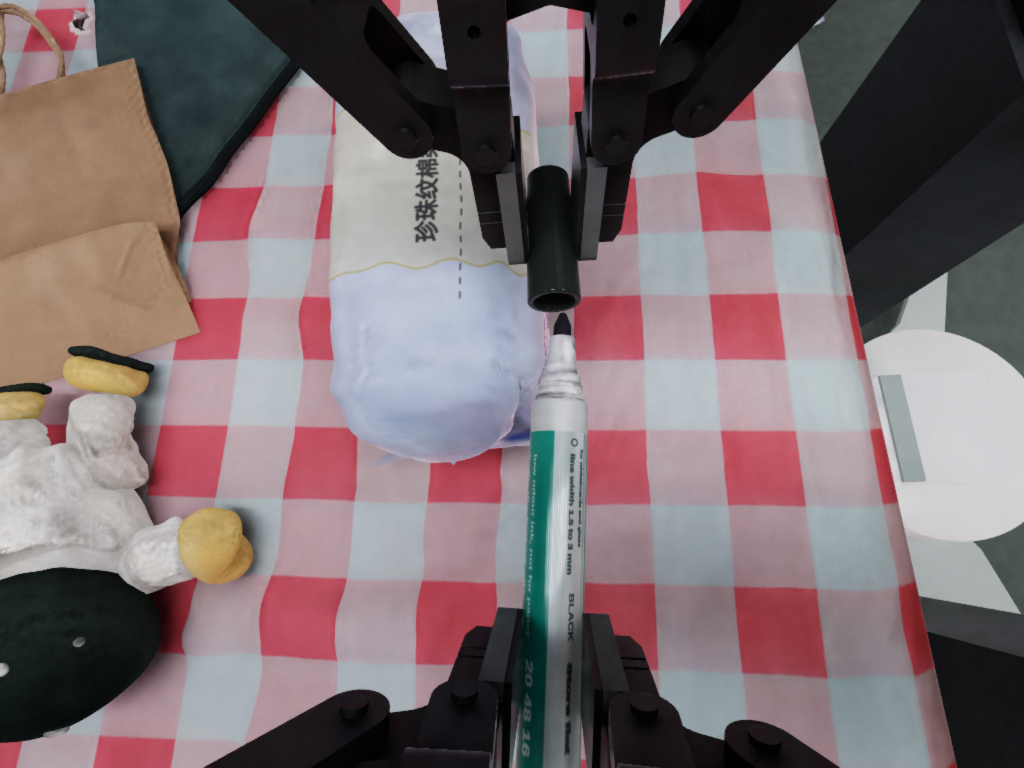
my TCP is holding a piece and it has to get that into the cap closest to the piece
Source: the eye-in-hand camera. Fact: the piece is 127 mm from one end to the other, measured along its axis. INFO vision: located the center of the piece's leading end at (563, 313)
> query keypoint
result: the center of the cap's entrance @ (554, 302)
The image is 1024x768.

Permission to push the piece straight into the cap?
Not yet. Tilt the piece's tail end 5 deg to the right and 2 deg nearer to the camera, pivoting on its leading end. Move the piece 2.3 mm to the left and 4.1 mm further from the camera. Then guide it straight in.
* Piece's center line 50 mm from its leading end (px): (557, 487)
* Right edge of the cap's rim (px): (575, 300)
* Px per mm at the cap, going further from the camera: 1.3
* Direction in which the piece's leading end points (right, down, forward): [0.05, -0.97, 0.22]
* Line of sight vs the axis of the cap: 66 deg
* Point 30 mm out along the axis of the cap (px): (560, 398)
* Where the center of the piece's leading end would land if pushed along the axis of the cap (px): (561, 295)
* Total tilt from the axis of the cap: 6 deg
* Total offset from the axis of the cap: 4.8 mm
